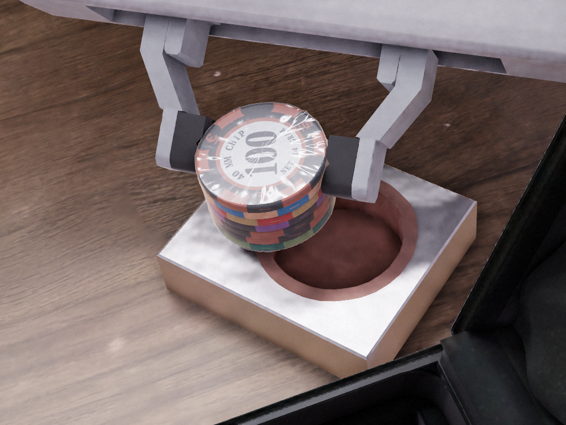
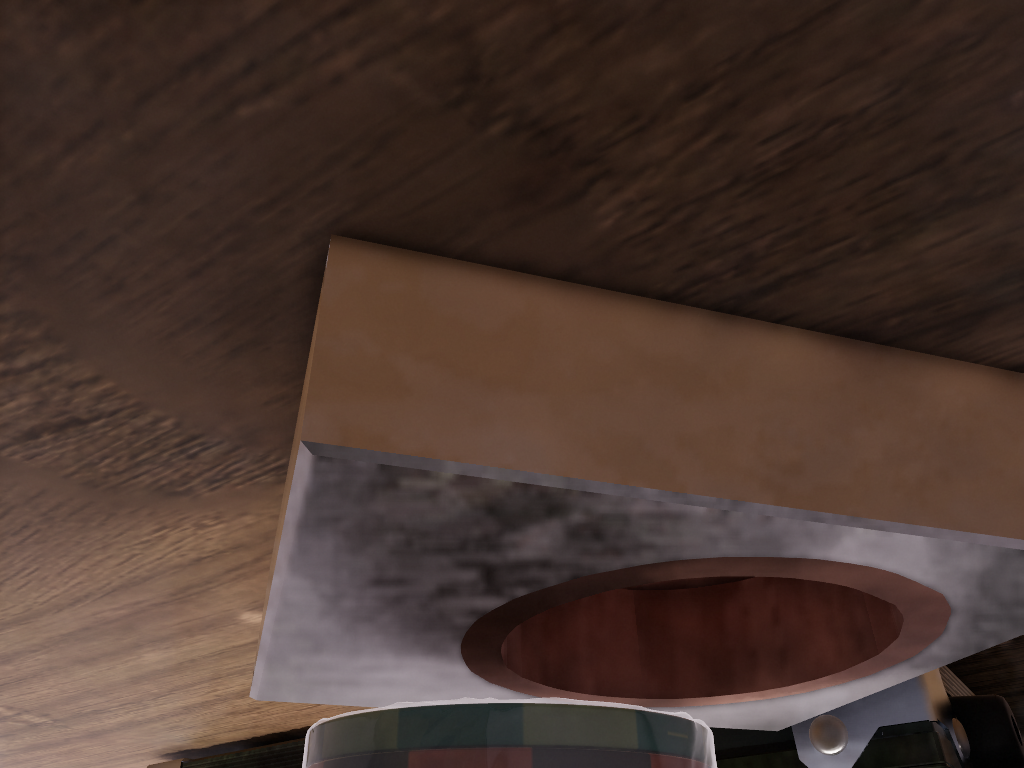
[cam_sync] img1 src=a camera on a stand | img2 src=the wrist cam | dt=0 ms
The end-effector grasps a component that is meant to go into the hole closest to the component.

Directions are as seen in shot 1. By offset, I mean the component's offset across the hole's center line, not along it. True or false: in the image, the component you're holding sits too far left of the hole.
True

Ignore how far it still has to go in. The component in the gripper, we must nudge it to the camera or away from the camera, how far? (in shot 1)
To the camera, 10.6 mm.

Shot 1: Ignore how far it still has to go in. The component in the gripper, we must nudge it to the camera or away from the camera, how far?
To the camera, 10.6 mm.

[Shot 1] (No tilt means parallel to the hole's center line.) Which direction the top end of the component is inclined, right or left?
It is inclined to the left.

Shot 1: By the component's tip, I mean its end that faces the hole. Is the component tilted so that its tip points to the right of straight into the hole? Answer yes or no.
yes

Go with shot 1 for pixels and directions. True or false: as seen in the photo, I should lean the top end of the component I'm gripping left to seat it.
False

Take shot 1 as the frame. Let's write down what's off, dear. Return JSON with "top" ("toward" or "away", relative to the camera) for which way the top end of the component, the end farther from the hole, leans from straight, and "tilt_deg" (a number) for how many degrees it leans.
{"top": "toward", "tilt_deg": 3}
